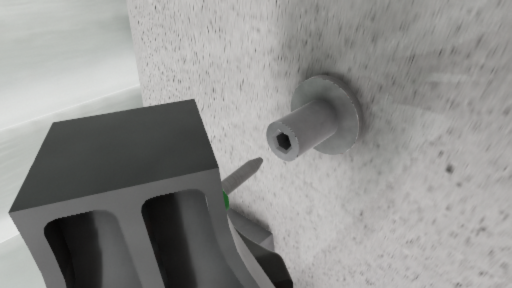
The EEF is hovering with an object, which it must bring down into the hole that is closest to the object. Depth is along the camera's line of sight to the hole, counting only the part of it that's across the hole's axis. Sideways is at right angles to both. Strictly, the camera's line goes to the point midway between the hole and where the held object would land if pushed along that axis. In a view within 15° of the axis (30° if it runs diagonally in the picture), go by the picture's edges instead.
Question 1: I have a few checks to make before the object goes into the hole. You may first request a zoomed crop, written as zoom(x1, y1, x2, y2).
zoom(200, 90, 320, 210)
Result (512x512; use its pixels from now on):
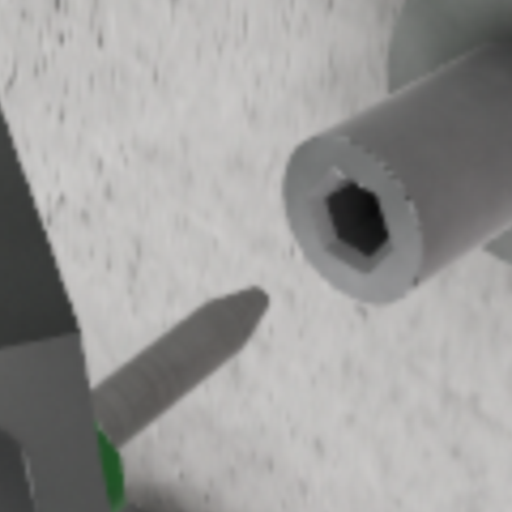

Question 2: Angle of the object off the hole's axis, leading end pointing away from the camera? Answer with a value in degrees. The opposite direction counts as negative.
3

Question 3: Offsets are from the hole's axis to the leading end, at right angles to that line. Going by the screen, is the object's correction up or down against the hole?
The correction is up on the screen.

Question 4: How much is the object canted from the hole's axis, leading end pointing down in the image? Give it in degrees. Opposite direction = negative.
-5

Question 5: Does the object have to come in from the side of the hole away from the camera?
Yes

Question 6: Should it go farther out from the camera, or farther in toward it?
Farther in toward the camera, 8.0 mm.
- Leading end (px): (260, 296)
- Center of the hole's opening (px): (348, 222)
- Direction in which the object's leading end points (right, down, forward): [0.63, -0.46, 0.62]
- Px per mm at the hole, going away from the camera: 5.4

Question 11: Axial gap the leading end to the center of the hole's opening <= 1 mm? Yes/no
No
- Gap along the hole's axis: 10.8 mm
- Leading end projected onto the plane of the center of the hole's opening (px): (322, 259)
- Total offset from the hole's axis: 8.3 mm
